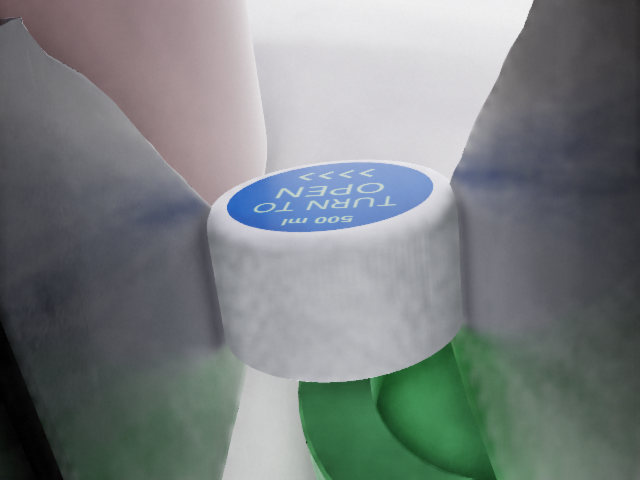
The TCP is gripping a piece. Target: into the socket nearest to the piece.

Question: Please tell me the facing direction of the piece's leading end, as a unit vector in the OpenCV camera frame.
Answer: [0.11, 0.92, 0.38]
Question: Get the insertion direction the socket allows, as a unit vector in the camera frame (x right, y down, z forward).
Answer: [0.13, 0.71, 0.69]
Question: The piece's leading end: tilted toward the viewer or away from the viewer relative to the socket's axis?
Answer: Toward
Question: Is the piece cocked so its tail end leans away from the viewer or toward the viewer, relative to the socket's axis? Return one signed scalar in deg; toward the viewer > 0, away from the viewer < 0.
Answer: -21.8
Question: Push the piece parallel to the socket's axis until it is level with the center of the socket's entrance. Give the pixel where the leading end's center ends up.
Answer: (356, 392)
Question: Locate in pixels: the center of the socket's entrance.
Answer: (482, 374)
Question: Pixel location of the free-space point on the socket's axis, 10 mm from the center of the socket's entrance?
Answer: (484, 331)
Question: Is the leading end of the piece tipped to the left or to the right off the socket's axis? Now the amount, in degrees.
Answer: Right, 0.3 degrees
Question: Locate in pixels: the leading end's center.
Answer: (343, 315)
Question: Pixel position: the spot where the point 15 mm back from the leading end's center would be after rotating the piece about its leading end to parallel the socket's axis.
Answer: (328, 229)
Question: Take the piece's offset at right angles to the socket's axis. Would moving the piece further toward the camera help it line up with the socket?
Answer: No
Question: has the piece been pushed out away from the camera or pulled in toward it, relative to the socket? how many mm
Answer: pulled in toward the camera, 2 mm
